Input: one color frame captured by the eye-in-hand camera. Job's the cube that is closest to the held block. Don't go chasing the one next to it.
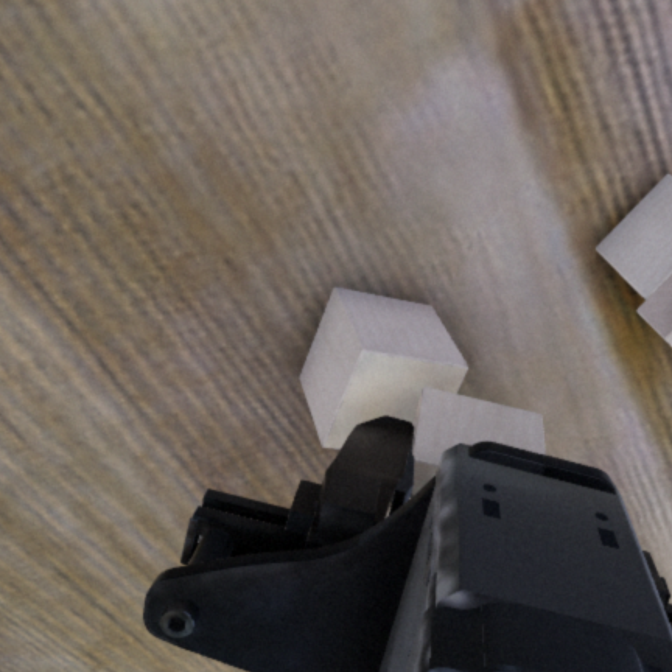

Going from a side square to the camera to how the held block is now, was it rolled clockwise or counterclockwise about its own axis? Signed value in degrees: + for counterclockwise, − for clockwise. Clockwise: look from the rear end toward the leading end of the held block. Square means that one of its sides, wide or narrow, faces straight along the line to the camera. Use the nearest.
-11.0
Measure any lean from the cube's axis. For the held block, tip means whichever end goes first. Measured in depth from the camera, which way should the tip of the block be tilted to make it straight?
Toward the camera
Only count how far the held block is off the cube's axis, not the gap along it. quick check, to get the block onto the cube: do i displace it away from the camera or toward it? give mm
toward the camera, 8.4 mm
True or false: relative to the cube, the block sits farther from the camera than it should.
True
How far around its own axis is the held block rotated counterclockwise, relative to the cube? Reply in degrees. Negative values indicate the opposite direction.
8.9
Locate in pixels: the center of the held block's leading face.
[468, 447]
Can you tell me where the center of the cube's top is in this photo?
[396, 407]
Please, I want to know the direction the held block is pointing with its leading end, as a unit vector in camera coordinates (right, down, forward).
[0.06, -0.44, 0.90]
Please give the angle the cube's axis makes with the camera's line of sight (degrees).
41.9
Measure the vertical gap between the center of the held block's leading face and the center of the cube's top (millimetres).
14.8
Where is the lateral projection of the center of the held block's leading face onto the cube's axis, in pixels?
[414, 446]
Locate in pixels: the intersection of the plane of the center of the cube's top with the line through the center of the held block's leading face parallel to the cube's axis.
[448, 409]
